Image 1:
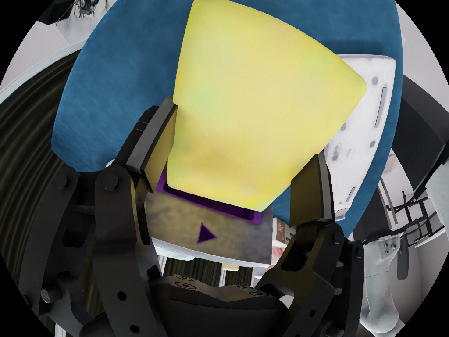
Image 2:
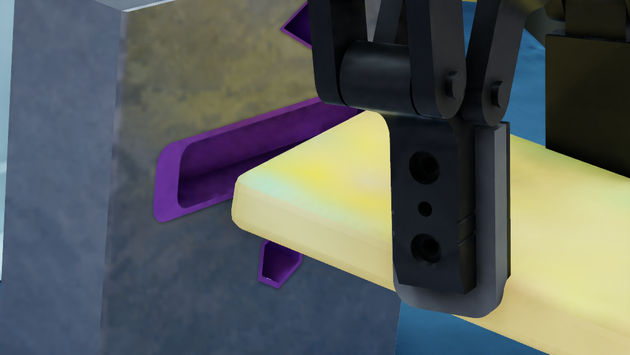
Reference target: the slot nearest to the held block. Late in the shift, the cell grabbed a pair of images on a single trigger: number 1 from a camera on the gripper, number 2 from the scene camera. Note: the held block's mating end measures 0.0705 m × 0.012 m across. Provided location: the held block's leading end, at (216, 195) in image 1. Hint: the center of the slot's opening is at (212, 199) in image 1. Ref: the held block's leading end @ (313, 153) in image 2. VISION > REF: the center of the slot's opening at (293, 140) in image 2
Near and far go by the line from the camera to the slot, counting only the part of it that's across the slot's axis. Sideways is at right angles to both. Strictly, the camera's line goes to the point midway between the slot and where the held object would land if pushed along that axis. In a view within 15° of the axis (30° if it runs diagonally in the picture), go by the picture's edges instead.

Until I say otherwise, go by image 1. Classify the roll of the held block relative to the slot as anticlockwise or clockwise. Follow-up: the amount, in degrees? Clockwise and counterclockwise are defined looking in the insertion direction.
0°
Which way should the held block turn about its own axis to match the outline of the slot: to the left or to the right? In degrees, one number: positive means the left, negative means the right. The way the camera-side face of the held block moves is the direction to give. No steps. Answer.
0
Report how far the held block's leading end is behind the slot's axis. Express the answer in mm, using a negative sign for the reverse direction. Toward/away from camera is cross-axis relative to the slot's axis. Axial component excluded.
0.9
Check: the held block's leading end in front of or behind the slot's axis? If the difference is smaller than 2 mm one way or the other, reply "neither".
neither
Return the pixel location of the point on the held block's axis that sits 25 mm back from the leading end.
(227, 173)
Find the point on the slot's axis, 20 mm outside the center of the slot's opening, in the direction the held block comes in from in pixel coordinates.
(224, 187)
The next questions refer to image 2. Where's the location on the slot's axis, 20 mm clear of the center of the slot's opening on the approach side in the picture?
(364, 168)
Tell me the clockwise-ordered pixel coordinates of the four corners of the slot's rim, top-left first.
(181, 146), (399, 76), (392, 135), (175, 211)
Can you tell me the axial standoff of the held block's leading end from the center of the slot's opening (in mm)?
6.3
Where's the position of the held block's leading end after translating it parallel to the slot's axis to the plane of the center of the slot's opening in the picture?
(291, 144)
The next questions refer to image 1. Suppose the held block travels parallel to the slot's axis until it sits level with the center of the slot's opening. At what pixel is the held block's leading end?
(213, 198)
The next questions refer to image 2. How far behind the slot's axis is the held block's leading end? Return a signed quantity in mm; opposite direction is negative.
-0.2
